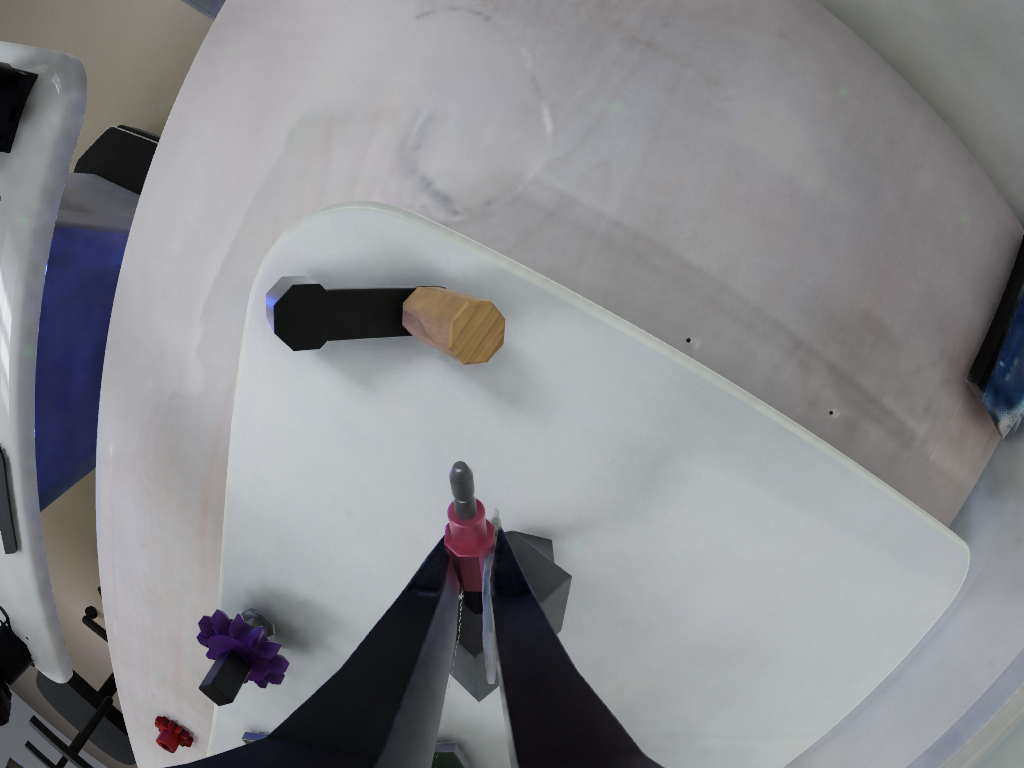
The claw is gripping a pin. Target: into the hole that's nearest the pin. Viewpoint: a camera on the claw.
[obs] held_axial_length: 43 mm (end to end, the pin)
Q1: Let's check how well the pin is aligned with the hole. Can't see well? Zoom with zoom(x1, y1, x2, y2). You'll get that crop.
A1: zoom(340, 430, 600, 690)
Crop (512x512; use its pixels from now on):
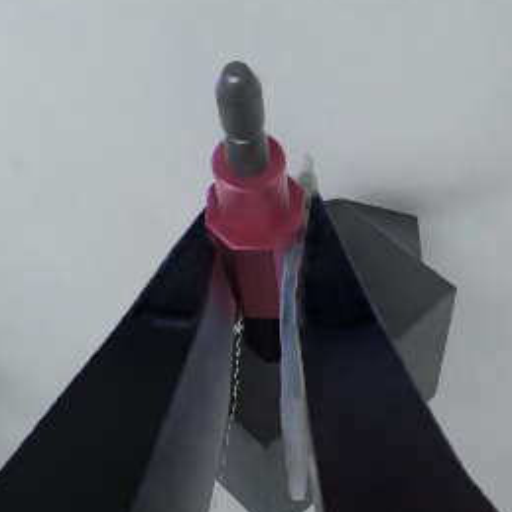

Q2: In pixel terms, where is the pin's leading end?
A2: (266, 280)

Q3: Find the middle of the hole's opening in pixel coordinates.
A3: (287, 323)

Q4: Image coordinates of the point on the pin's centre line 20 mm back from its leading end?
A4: (254, 202)

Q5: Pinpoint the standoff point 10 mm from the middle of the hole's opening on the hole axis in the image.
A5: (285, 281)

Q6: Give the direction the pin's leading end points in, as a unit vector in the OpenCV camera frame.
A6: [0.00, 0.72, 0.70]

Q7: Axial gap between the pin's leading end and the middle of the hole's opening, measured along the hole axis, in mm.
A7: 14.0 mm

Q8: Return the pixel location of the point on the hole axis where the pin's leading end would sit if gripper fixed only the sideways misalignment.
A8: (284, 262)

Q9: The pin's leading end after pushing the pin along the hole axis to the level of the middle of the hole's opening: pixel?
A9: (270, 340)

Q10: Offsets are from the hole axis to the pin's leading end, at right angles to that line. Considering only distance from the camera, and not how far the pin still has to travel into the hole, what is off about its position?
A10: It is too close to the camera

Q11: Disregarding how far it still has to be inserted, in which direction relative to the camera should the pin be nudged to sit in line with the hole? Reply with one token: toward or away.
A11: away

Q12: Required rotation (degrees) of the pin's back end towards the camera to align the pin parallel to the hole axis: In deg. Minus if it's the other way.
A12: -11

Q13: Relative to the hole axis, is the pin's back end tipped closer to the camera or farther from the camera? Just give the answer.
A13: Closer

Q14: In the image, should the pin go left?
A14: No

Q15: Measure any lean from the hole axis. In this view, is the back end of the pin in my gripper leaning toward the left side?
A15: Yes
